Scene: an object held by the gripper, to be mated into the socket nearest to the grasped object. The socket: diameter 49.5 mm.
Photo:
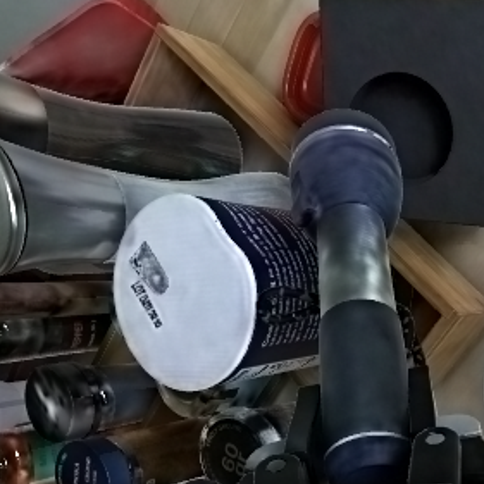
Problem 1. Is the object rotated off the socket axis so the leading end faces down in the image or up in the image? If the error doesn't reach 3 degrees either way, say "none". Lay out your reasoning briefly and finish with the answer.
Leading end at (344, 156)
50 mm back along its center line: (351, 237)
If it were straight, that would be at (299, 188)
The difference has a component of 51.8 px down in the image
At about 2.81 px/mm, that's 51.8 / 2.81 = 18.4 mm
Its tail end leans asin(18.4 / 50) = 22° that way, so its leading end points up in the image
So: up

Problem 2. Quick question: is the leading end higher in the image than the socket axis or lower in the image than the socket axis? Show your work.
Leading end at (344, 156), socket at (398, 132)
Gap along the axis ≈ 40.7 mm
Pushed straight in, it lands at (371, 137)
Its miss has a component of 6.0 px down in the image
Scale that way ≈ 2.3 px/mm
Offset = 6.0 / 2.3 = 2.6 mm
So: lower

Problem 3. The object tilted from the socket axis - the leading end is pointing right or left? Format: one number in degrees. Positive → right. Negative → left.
-18
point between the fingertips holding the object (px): (372, 401)
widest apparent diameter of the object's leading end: 105 px
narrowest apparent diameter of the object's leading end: 91 px
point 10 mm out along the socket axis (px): (393, 136)
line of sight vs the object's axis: 34 degrees
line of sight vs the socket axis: 18 degrees
